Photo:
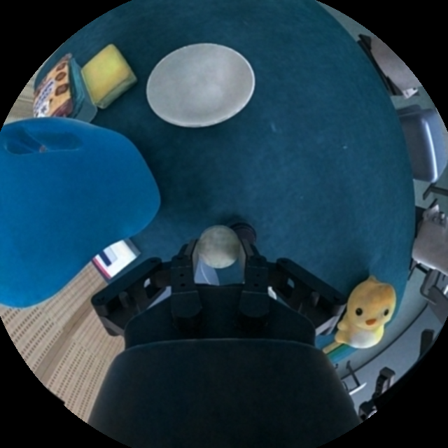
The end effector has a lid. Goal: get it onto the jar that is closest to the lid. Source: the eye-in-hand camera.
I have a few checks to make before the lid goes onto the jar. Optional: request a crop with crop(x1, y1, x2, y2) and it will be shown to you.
crop(160, 170, 290, 300)
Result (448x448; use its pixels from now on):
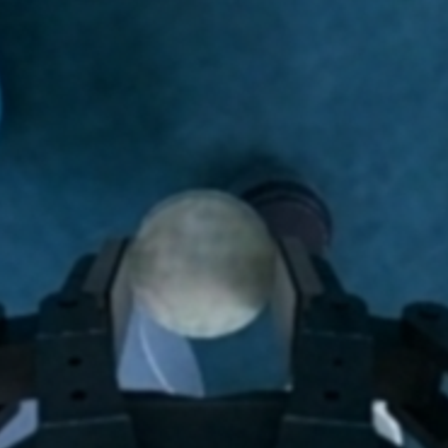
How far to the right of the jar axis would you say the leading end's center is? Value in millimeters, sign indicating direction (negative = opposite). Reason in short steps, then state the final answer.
Leading end at (202, 259), jar at (281, 245)
Gap along the axis ≈ 32.2 mm
Pushed straight on, it lands at (203, 219)
Its miss has a component of 73.4 px left
Scale that way ≈ 2.97 px/mm
Offset = 73.4 / 2.97 = 24.7 mm
=> -24.7
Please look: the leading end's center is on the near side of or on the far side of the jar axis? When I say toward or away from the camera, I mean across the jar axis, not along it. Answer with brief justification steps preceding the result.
Leading end at (202, 259), jar at (281, 245)
Gap along the axis ≈ 32.2 mm
Pushed straight on, it lands at (203, 219)
Its miss has a component of 37.0 px to the near side
Scale that way ≈ 2.74 px/mm
Offset = 37.0 / 2.74 = 13.5 mm
=> near side
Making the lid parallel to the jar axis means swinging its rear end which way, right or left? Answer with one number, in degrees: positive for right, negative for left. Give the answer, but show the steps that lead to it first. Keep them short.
Leading end at (202, 259)
10 mm back along its center line: (202, 269)
If it were straight, that would be at (202, 274)
The difference has a component of 1.3 px right
At about 3.76 px/mm, that's 1.3 / 3.76 = 0.3 mm
Its rear end leans asin(0.3 / 10) = 2° that way, so its leading end points left
=> -2
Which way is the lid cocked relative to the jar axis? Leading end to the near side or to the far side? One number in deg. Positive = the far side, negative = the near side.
8
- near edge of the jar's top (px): (275, 198)
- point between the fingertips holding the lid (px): (202, 278)
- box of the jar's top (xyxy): [231, 198, 330, 289]
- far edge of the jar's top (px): (286, 289)
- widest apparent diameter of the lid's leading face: 141 px
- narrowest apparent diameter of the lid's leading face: 134 px
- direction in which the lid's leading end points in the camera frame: [-0.03, -0.15, 0.99]
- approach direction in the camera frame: [-0.02, -0.29, 0.96]
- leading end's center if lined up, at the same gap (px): (294, 288)
